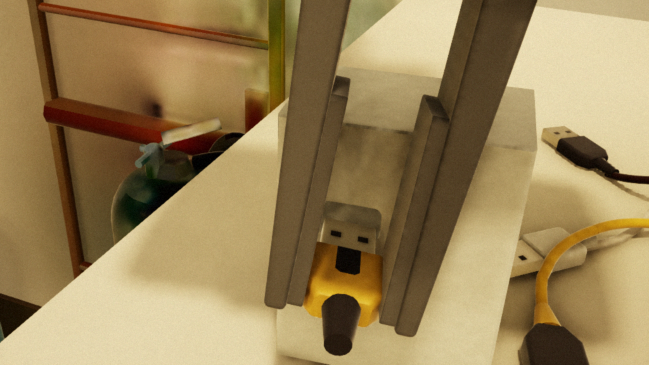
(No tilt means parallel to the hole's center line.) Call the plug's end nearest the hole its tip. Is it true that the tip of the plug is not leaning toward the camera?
Yes
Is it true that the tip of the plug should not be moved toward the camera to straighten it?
No
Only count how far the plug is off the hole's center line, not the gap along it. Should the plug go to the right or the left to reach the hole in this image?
The left
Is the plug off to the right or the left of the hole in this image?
The right
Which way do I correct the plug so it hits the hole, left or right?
left
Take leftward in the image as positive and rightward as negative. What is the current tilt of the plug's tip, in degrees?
8°
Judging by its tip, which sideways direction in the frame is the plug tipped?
Left
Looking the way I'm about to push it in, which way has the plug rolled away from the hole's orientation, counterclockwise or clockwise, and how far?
Clockwise, 10°.
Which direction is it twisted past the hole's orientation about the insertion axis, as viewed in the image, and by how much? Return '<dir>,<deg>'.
clockwise,10
